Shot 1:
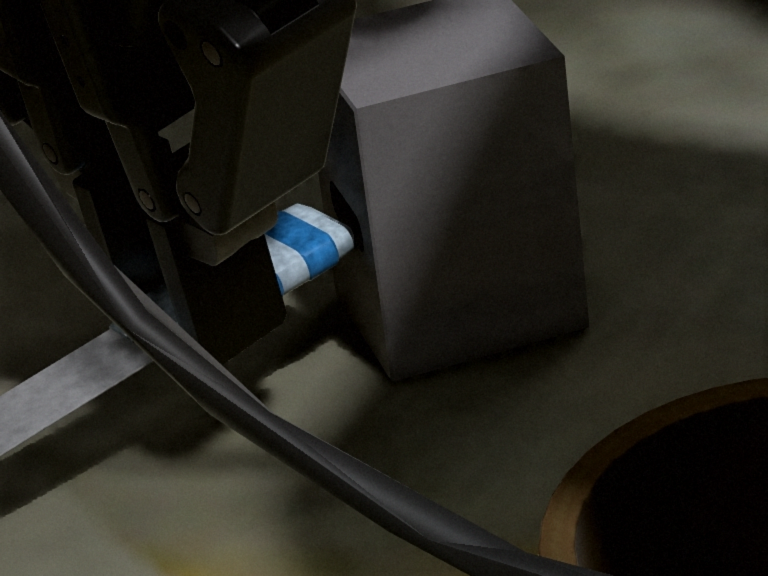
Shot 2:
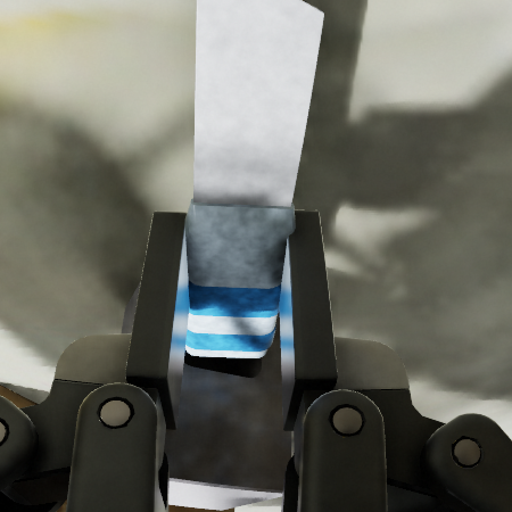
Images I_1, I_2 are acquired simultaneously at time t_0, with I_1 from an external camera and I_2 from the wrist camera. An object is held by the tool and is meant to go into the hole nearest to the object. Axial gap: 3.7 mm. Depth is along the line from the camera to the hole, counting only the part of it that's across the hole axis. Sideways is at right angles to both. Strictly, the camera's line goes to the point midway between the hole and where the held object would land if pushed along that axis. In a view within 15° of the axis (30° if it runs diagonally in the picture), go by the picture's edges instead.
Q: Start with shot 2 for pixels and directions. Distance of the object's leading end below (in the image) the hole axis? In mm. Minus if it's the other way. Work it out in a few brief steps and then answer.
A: Leading end at (225,350), hole at (221,356)
Gap along the axis ≈ 3.7 mm
Pushed straight in, it lands at (220,355)
Its miss has a component of 1.9 px up in the image
Scale that way ≈ 3.75 px/mm
Offset = 1.9 / 3.75 = 0.5 mm
Answer: -0.5
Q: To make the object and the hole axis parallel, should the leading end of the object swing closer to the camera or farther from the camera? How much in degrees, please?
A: Closer, 8°
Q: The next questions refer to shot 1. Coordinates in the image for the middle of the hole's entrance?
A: (346,216)
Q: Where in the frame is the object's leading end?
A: (330,222)
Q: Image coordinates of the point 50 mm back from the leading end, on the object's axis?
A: (145,336)
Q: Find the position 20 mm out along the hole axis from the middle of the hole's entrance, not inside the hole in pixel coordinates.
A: (258,239)
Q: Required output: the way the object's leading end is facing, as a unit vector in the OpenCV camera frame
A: [0.76, -0.49, 0.43]
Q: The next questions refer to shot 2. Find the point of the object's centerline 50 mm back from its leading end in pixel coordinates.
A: (241,215)
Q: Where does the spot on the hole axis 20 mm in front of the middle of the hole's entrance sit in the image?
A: (254,327)
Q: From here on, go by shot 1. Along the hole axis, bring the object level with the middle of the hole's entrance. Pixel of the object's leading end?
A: (347,218)
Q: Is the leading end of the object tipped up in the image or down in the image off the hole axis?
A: Up
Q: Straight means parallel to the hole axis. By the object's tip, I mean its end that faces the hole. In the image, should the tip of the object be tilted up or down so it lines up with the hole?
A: down
